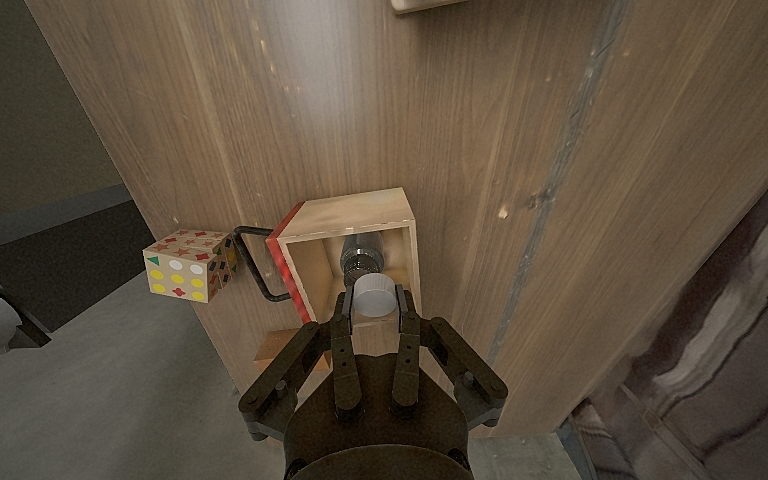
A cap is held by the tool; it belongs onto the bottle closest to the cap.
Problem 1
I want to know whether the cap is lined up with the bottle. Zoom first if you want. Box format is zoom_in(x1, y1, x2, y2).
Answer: zoom_in(310, 240, 410, 340)
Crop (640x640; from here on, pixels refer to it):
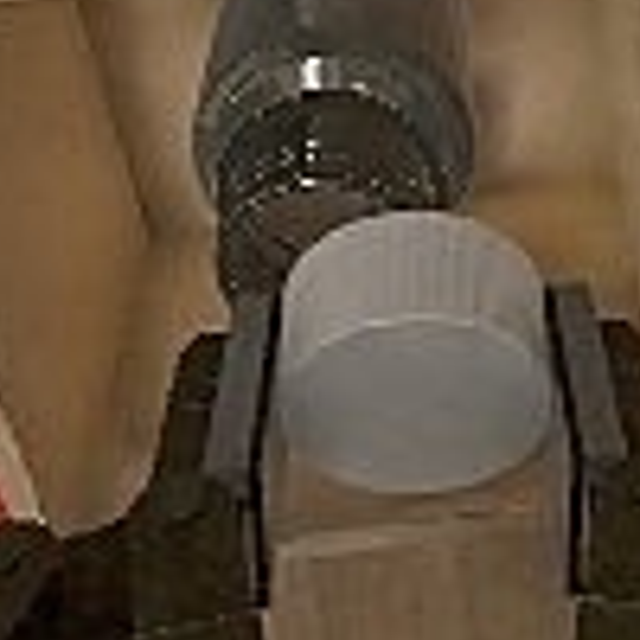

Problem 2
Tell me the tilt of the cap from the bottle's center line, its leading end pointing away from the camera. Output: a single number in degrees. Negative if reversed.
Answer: -8

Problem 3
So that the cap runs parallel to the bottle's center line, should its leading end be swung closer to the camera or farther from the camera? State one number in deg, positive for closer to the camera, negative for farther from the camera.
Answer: -8

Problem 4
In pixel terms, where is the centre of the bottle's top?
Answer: (326, 270)

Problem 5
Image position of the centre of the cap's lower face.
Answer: (414, 303)

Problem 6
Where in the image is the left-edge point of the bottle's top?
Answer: (211, 268)

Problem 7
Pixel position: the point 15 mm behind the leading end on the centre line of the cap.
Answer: (415, 390)

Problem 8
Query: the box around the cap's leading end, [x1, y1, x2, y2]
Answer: [282, 210, 543, 386]

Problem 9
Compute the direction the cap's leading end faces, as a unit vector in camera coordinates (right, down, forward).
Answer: [-0.05, -0.60, 0.80]

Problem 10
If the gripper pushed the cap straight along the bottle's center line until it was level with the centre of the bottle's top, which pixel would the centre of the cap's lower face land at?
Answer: (413, 269)

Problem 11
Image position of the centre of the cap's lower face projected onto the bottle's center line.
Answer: (324, 304)

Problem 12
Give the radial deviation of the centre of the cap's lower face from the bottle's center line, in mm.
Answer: 12.6 mm
